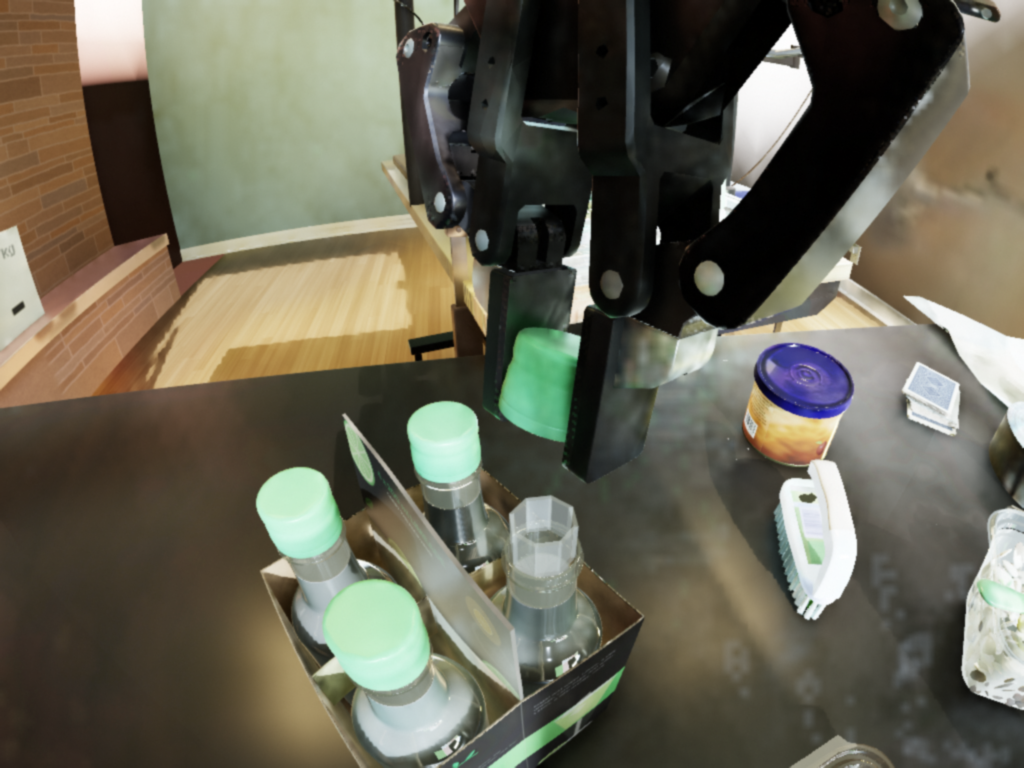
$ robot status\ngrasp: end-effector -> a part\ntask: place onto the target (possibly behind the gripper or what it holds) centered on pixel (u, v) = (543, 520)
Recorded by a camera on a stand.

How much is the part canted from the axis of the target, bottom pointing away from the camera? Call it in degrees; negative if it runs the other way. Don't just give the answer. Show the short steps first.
If it were straight, the part would be seen about 52° from end-on
It's seen about 69° from end-on
Its top leans 69 - 52 = 17° further from the camera, so its bottom points nearer to the camera
Final answer: -17
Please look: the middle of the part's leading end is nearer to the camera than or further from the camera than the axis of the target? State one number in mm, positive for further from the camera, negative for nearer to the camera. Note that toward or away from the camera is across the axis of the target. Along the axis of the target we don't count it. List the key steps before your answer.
Bottom at (549, 417), target at (543, 520)
Gap along the axis ≈ 38.4 mm
Pushed straight on, it lands at (546, 523)
Its miss has a component of 3.0 px nearer to the camera
Scale that way ≈ 2.63 px/mm
Offset = 3.0 / 2.63 = 1.1 mm
Final answer: -1.1
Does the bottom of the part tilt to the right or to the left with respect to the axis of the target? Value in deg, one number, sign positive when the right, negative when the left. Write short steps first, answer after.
Bottom at (549, 417)
10 mm back along its center line: (561, 379)
If it were straight, that would be at (550, 382)
The difference has a component of 11.5 px to the right
At about 4.39 px/mm, that's 11.5 / 4.39 = 2.6 mm
Its top leans asin(2.6 / 10) = 15° that way, so its bottom points to the left
Final answer: -15
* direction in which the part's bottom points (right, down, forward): [-0.25, 0.91, 0.32]
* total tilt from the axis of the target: 22°
